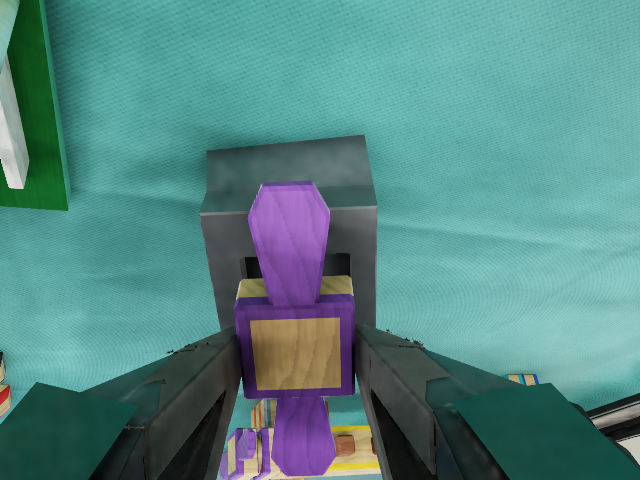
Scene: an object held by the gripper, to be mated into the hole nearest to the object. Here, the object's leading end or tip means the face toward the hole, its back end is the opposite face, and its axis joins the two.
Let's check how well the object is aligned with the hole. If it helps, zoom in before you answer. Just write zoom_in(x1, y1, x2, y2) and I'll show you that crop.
zoom_in(210, 190, 430, 410)
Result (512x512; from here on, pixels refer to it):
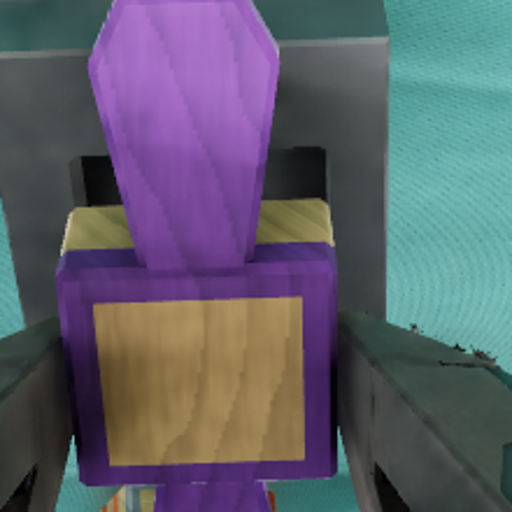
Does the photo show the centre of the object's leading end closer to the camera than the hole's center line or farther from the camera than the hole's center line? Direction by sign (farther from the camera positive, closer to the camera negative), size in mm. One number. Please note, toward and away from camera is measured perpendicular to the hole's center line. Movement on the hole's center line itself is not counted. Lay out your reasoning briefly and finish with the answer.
Leading end at (205, 306), hole at (206, 254)
Gap along the axis ≈ 18.1 mm
Pushed straight in, it lands at (208, 219)
Its miss has a component of 34.8 px closer to the camera
Scale that way ≈ 5.67 px/mm
Offset = 34.8 / 5.67 = 6.1 mm
Final answer: -6.1
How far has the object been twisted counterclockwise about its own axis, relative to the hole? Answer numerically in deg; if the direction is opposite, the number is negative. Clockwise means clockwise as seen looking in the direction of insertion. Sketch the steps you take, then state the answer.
Across its leading end, its midline runs from (81, 310) to (329, 301)
Matched to the hole, that would run from (81, 311) to (329, 300)
So it's rolled about 1° clockwise
Final answer: -1
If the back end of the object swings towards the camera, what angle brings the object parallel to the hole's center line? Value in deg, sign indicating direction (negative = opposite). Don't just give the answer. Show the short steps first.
If it were straight, the object would be seen about 41° from end-on
It's seen about 35° from end-on
Its back end leans 41 - 35 = 6° closer to the camera, so its leading end points farther from the camera
Final answer: -6
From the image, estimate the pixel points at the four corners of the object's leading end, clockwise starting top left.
(69, 202), (328, 193), (330, 400), (92, 409)
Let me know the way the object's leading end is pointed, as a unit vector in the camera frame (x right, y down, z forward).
[-0.02, -0.44, 0.90]
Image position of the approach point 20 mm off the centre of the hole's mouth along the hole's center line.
(202, 352)
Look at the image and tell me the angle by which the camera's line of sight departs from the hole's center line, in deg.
39°
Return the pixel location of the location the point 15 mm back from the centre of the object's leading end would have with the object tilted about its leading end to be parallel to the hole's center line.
(201, 390)
